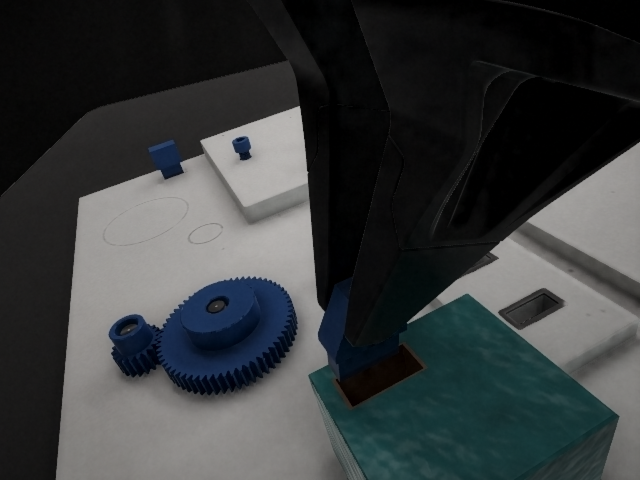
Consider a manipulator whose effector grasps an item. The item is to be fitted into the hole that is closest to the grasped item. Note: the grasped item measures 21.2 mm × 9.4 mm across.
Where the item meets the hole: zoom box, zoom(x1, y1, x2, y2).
zoom(270, 300, 440, 470)
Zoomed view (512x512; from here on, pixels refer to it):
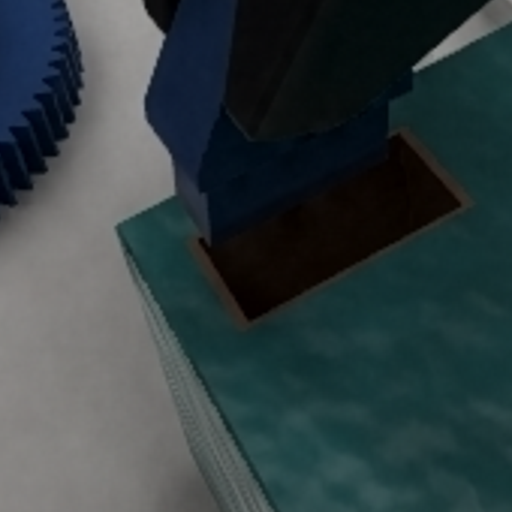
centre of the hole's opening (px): (328, 222)
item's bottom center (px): (282, 177)
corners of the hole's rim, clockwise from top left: (196, 238), (399, 132), (463, 205), (248, 322)
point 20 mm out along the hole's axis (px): (298, 69)
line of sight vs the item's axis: 39°
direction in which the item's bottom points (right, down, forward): [0.08, 0.80, 0.59]
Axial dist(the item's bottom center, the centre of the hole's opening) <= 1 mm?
no
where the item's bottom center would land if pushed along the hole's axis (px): (291, 217)
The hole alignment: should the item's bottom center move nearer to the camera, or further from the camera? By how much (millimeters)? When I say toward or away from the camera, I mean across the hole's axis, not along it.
nearer, 1.3 mm
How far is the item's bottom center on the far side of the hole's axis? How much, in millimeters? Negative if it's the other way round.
1.3
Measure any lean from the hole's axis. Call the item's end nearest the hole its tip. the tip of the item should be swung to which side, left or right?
right
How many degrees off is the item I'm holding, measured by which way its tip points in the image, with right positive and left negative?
-7°
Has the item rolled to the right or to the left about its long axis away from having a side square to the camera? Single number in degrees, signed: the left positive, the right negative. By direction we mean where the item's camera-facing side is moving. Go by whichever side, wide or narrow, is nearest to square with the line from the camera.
-31
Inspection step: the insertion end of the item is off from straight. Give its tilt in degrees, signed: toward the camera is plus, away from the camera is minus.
-2°
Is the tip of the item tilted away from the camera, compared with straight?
Yes
